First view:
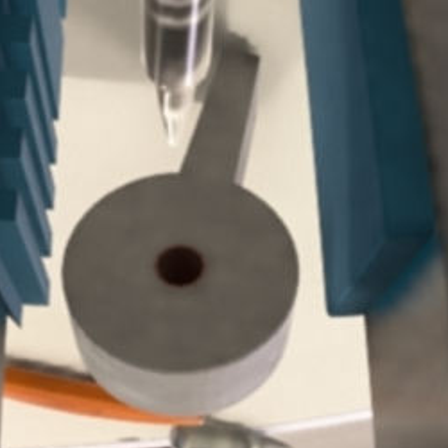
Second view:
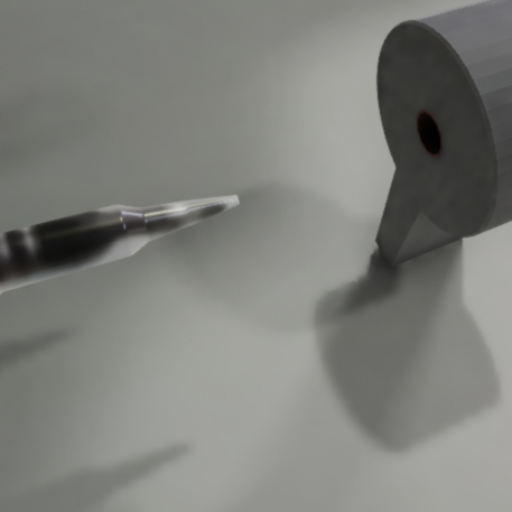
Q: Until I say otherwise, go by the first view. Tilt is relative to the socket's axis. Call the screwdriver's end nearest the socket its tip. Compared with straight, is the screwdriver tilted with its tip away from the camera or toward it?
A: It's tilted with its tip away from the camera.

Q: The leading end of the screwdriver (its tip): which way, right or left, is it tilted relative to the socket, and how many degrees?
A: Left, 1.5°

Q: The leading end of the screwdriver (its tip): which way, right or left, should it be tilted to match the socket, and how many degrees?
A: Right, 1.5°

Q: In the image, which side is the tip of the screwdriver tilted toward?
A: Left
